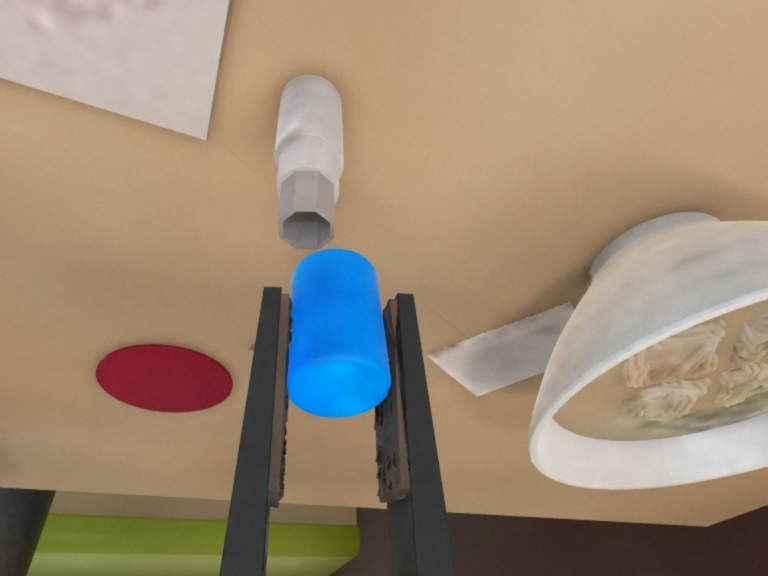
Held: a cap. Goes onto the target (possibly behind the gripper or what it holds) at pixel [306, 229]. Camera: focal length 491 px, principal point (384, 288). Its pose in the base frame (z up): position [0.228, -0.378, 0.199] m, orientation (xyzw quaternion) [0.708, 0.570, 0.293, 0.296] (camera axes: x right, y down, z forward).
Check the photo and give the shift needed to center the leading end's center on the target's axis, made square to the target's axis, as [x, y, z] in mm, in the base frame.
[1.4, -9.3, 0.0]
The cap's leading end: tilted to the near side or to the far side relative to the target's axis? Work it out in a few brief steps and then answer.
If it were straight, the cap would be seen about 48° from end-on
It's seen about 42° from end-on
Its back end leans 48 - 42 = 6° to the near side, so its leading end points to the far side
=> far side
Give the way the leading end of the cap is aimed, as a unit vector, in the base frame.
[0.09, -0.04, -0.99]
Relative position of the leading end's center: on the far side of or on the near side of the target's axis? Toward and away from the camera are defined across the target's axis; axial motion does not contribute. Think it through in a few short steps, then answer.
Leading end at (335, 281), target at (306, 229)
Gap along the axis ≈ 25.6 mm
Pushed straight on, it lands at (333, 221)
Its miss has a component of 9.4 px to the near side
Scale that way ≈ 2.37 px/mm
Offset = 9.4 / 2.37 = 4.0 mm
=> near side
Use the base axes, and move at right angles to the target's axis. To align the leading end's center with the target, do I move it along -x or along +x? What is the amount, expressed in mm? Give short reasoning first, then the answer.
Move right ≈ -8.6 mm, along [0.28, 0.96, 0.00]
Move to the far side ≈ 4.0 mm, along [0.96, -0.28, 0.00]
x: -8.6 × 0.28 + 4.0 × 0.96 = 1.4 mm
=> +x, 1.4 mm
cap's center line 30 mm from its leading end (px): (338, 366)
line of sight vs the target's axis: 42°
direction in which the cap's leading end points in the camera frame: [-0.10, -0.68, 0.72]
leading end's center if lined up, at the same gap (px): (304, 290)
